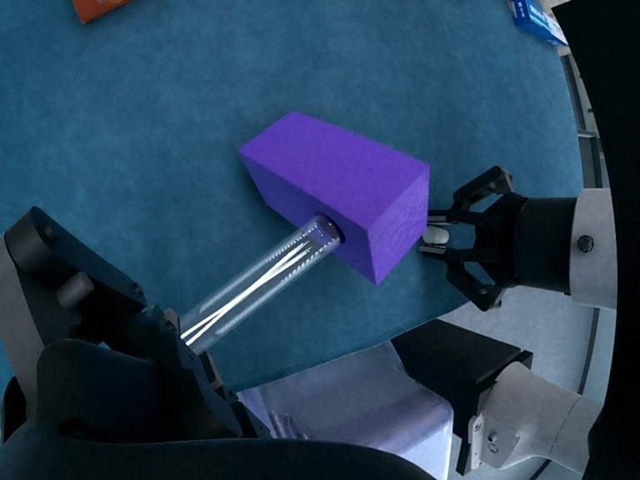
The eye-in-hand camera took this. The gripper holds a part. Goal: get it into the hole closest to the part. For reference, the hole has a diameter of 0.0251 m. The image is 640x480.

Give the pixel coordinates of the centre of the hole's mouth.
(330,227)

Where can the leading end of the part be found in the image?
(327,230)

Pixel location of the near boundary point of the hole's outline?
(335,222)

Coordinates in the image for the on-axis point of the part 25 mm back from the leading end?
(291,258)

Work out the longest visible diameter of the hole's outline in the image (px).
43 px

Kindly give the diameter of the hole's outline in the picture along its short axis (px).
14 px

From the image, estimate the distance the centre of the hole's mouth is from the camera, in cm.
18.2 cm

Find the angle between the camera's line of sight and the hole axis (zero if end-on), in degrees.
71°

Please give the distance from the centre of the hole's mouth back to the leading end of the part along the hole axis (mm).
7 mm

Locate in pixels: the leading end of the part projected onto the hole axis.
(321,235)

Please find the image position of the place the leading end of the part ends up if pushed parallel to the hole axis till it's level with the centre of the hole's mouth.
(336,222)

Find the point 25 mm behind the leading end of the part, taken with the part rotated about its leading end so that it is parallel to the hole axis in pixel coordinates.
(294,262)

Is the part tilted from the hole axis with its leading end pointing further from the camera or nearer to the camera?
further

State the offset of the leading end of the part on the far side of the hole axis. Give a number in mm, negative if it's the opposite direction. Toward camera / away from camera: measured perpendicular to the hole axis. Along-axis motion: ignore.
-14

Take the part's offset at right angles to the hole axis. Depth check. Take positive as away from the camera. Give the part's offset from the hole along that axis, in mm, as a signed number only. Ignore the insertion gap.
-14

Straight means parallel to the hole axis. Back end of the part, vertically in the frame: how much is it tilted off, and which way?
5°, up

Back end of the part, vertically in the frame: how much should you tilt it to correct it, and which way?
5°, down
